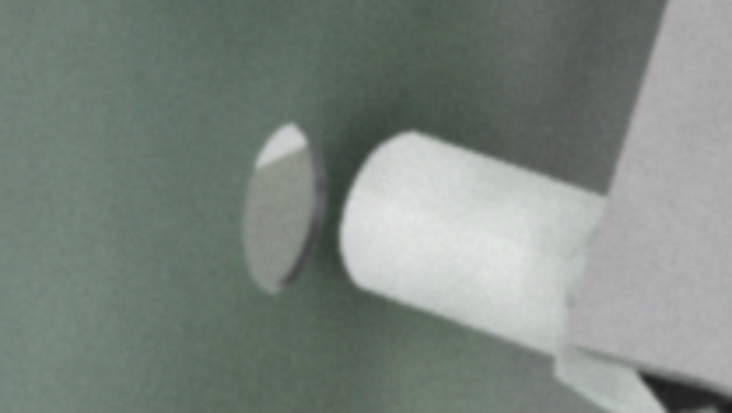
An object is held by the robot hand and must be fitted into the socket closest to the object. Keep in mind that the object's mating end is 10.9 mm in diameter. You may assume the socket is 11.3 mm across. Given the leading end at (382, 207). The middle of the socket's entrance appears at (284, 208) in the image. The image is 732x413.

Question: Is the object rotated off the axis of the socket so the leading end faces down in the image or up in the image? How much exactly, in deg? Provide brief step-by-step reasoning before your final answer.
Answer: Leading end at (382, 207)
10 mm back along its center line: (507, 251)
If it were straight, that would be at (514, 229)
The difference has a component of 22.7 px down in the image
At about 15.14 px/mm, that's 22.7 / 15.14 = 1.5 mm
Its tail end leans asin(1.5 / 10) = 9° that way, so its leading end points up in the image
So: 9° up
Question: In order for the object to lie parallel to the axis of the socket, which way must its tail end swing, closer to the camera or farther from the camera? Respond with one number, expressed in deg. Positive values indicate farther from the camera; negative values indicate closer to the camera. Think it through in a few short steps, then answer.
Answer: If it were straight, the object would be seen about 63° from end-on
It's seen about 61° from end-on
Its tail end leans 63 - 61 = 2° closer to the camera, so its leading end points farther from the camera
So: 2
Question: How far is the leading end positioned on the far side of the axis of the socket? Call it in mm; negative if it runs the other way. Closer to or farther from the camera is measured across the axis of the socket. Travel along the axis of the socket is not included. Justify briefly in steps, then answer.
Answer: Leading end at (382, 207), socket at (284, 208)
Gap along the axis ≈ 3.7 mm
Pushed straight in, it lands at (333, 199)
Its miss has a component of 47.1 px farther from the camera
Scale that way ≈ 7.0 px/mm
Offset = 47.1 / 7.0 = 6.7 mm
So: 6.7
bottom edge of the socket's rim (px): (270, 292)
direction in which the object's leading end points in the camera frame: [-0.81, -0.30, 0.50]
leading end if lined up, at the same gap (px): (333, 216)
